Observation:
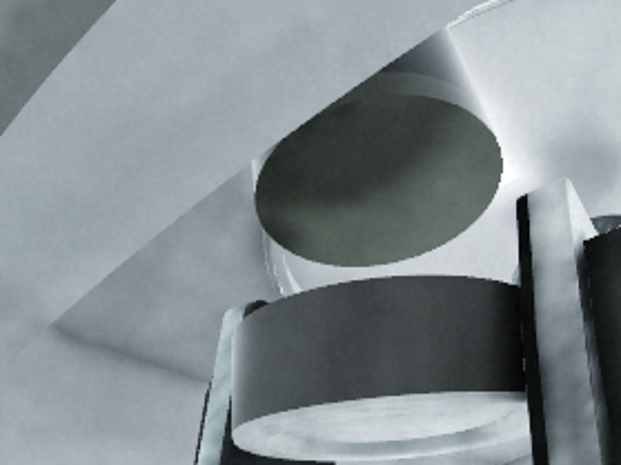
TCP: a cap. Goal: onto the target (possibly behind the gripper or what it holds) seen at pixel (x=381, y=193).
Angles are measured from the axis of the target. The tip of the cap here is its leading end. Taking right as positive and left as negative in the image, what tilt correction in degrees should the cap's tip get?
-7°
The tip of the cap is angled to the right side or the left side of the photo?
It is angled to the right side.
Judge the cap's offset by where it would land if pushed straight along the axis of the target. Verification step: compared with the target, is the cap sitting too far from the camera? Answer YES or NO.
NO
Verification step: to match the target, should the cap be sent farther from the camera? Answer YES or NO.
YES
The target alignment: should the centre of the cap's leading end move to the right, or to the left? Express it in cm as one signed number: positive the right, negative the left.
0.32
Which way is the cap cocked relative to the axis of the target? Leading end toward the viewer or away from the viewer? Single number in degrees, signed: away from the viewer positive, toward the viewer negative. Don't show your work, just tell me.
-9
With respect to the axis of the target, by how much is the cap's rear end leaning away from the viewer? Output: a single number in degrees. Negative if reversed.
9
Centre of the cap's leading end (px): [392, 339]
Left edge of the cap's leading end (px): [240, 354]
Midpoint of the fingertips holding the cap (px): [409, 273]
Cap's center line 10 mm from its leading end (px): [398, 415]
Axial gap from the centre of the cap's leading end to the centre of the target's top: 2.81 cm
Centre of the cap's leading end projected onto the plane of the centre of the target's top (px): [357, 179]
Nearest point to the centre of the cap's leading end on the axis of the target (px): [419, 348]
